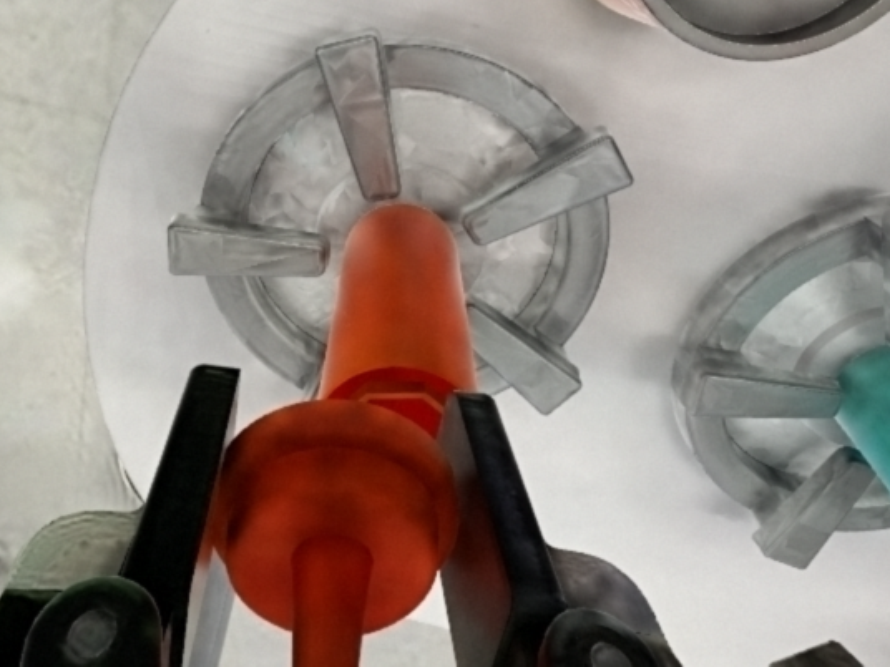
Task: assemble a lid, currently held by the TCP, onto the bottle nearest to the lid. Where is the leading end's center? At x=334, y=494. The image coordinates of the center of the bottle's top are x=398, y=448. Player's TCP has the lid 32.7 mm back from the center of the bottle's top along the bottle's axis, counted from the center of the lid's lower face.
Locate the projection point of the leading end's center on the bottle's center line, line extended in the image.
x=399, y=600

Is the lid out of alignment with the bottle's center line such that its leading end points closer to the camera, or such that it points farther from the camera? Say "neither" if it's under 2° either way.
neither

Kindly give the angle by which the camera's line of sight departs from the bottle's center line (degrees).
43.0

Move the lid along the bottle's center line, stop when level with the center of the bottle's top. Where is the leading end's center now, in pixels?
x=348, y=358

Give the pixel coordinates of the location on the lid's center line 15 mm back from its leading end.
x=333, y=587

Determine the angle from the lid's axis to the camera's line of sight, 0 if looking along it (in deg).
45.2

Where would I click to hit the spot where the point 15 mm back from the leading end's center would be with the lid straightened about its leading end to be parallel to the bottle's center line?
x=324, y=589

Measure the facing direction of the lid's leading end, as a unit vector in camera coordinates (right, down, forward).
[-0.02, -0.35, 0.93]

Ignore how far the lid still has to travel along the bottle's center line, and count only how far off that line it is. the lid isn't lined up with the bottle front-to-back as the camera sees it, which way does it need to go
back, away from the camera

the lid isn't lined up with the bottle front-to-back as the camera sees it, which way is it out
forward, toward the camera

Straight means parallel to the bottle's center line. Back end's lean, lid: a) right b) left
a

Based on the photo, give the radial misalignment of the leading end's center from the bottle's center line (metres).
0.024
